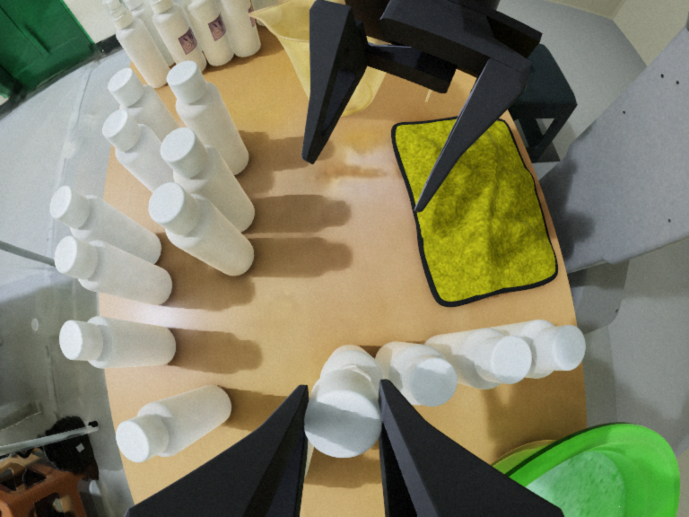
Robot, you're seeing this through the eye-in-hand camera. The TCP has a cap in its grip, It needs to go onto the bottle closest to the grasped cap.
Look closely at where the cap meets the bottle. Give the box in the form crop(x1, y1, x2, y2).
crop(270, 360, 400, 490)
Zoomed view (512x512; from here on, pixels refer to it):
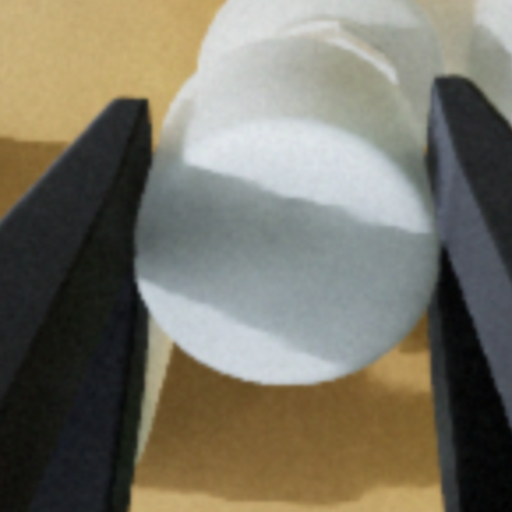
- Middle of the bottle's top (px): x=326, y=116
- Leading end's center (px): x=290, y=158
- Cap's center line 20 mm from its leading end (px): x=286, y=249
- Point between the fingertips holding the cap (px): x=289, y=139
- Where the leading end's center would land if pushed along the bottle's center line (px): x=292, y=102
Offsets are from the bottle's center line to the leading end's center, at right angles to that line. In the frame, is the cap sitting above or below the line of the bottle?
Above
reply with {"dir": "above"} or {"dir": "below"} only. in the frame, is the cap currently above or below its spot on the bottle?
{"dir": "above"}
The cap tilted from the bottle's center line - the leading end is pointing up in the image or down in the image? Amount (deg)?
Up, 11°
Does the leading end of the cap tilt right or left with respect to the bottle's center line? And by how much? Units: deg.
Right, 1°
